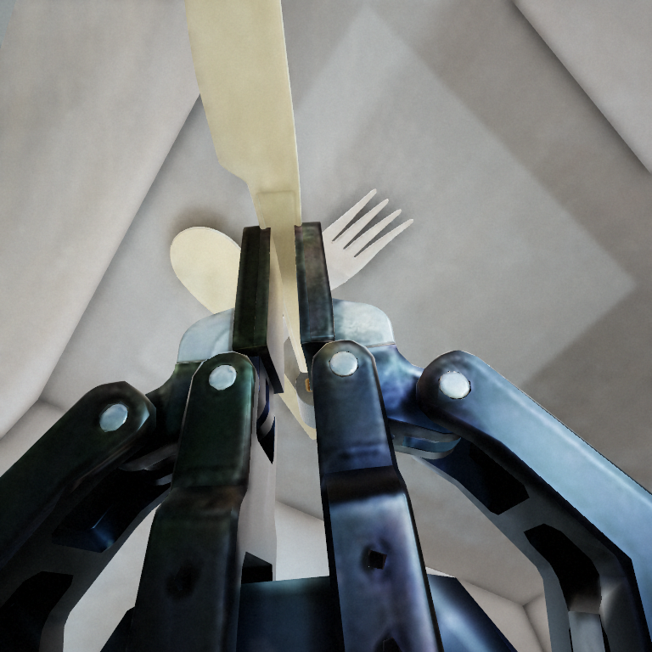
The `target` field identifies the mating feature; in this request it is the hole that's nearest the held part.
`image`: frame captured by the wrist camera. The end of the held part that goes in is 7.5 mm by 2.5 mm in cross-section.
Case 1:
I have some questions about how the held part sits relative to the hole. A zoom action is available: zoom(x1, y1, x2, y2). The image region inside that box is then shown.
zoom(260, 340, 360, 440)
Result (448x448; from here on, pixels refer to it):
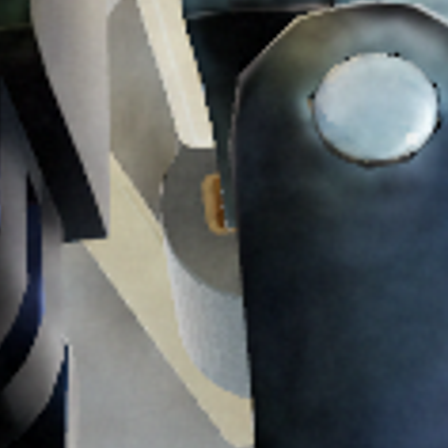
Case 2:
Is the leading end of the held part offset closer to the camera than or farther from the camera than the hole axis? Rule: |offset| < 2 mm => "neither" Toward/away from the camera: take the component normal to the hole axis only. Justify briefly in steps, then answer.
Leading end at (217, 136), hole at (265, 200)
Gap along the axis ≈ 14.4 mm
Pushed straight in, it lands at (225, 208)
Its miss has a component of 4.4 px closer to the camera
Scale that way ≈ 9.2 px/mm
Offset = 4.4 / 9.2 = 0.5 mm
Answer: neither
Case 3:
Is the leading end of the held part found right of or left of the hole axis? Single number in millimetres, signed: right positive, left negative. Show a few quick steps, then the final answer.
Leading end at (217, 136), hole at (265, 200)
Gap along the axis ≈ 14.4 mm
Pushed straight in, it lands at (225, 208)
Its miss has a component of 41.2 px left
Scale that way ≈ 10.22 px/mm
Offset = 41.2 / 10.22 = 4.0 mm
Answer: -4.0
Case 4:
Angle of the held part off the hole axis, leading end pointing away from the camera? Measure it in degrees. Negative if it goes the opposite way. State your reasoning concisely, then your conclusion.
If it were straight, the held part would be seen about 29° from end-on
It's seen about 29° from end-on
Its tail end leans 29 - 29 = 0°
Answer: 0
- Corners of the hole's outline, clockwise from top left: (209, 178), (317, 170), (322, 222), (212, 230)
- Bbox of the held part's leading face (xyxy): [178, 120, 256, 151]
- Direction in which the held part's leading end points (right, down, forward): [0.05, 0.57, 0.82]
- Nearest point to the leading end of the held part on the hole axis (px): (261, 127)
